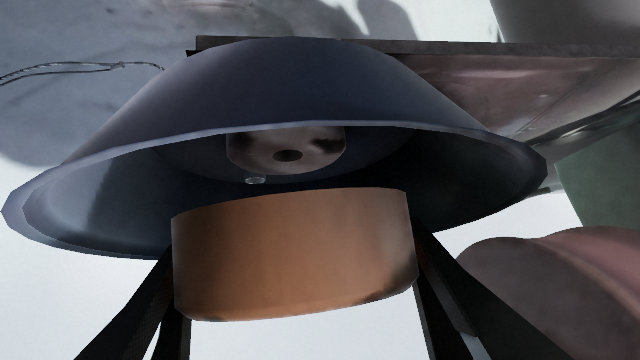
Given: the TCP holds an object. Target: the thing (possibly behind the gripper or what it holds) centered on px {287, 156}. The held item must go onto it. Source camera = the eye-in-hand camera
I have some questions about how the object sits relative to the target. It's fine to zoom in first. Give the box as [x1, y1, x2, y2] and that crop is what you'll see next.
[140, 20, 480, 360]
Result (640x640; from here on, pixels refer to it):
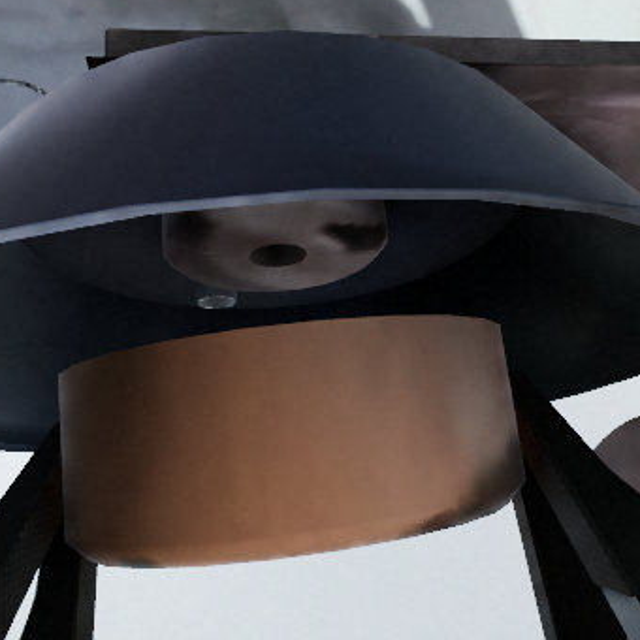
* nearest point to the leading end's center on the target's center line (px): x=287, y=366
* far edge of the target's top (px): x=281, y=292
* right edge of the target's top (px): x=385, y=248
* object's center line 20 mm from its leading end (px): x=296, y=452
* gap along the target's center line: 27 mm
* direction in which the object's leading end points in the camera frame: [-0.12, -0.97, 0.19]
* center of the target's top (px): x=278, y=256
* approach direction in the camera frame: [-0.10, -0.94, 0.32]
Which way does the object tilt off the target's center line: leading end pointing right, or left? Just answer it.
left
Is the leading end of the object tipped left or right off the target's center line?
left
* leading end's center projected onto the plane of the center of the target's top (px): x=277, y=244
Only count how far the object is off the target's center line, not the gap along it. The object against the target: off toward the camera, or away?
toward the camera
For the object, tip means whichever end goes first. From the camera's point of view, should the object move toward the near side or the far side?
Toward the far side.
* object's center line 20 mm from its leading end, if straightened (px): x=293, y=452
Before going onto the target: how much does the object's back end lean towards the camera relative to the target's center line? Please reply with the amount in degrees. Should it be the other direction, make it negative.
-7.5
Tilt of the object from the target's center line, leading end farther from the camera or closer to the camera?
closer
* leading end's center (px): x=286, y=359
